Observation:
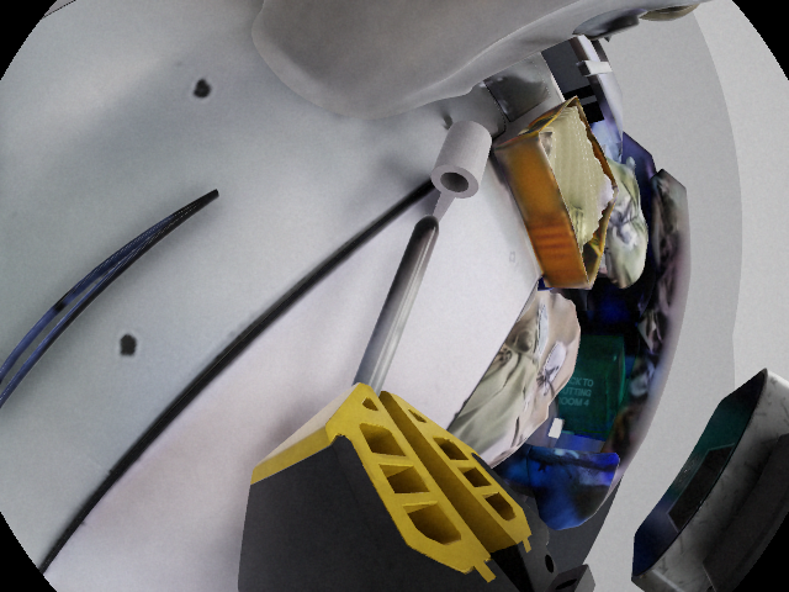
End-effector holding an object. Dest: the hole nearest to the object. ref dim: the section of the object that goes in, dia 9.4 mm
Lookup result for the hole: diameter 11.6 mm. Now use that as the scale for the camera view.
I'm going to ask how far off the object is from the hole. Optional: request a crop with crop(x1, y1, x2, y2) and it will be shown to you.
crop(370, 130, 520, 280)
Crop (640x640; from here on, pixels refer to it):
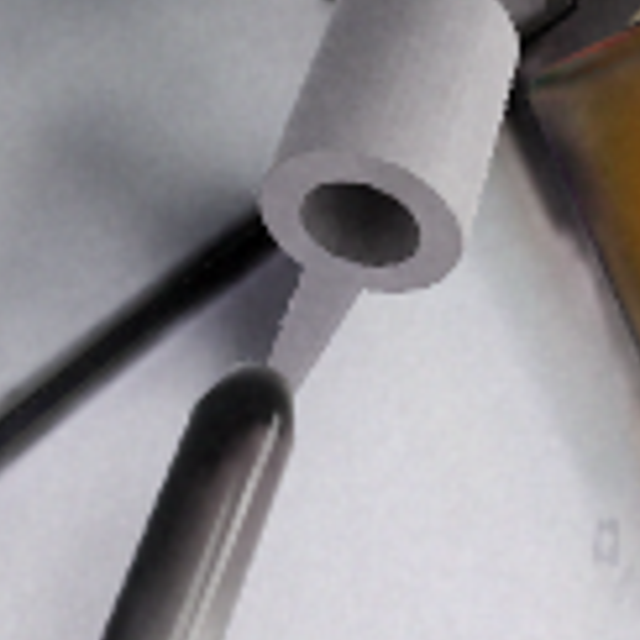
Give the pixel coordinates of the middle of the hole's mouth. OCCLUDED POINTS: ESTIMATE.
(360, 225)
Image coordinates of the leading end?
(260, 381)
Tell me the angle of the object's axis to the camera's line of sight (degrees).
59°
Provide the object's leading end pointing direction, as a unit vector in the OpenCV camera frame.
[0.35, -0.90, 0.26]
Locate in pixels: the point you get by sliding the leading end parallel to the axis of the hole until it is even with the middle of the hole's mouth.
(314, 235)
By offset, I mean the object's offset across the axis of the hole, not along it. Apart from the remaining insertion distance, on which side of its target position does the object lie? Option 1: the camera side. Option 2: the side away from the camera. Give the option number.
2
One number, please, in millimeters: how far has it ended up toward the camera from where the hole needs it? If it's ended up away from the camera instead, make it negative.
-3.7 mm
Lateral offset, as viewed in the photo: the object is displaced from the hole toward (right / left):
Left
